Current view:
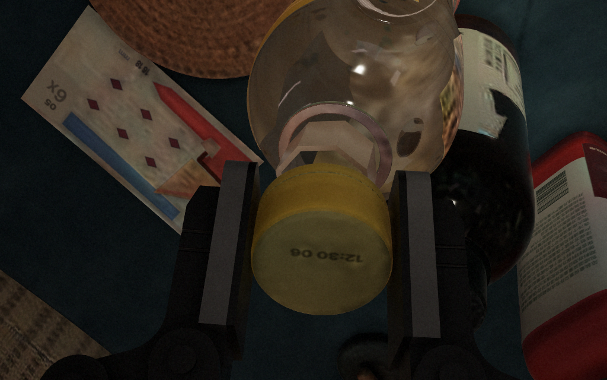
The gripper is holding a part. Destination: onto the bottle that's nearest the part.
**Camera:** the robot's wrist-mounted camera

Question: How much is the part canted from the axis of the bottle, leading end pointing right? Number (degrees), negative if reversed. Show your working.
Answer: Leading end at [322, 217]
10 mm back along its center line: [321, 245]
If it were straight, that would be at [314, 243]
The difference has a component of 7.7 px right
At about 4.59 px/mm, that's 7.7 / 4.59 = 1.7 mm
Its tail end leans asin(1.7 / 10) = 10° that way, so its leading end points left
=> -10
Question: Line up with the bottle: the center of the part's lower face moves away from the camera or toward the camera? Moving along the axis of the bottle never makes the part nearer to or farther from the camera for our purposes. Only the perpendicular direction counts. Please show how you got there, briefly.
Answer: Leading end at [322, 217], bottle at [322, 186]
Gap along the axis ≈ 15.4 mm
Pushed straight on, it lands at [334, 182]
Its miss has a component of 8.3 px toward the camera
Scale that way ≈ 3.3 px/mm
Offset = 8.3 / 3.3 = 2.5 mm
=> Away
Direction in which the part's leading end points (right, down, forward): [0.05, -0.57, 0.82]
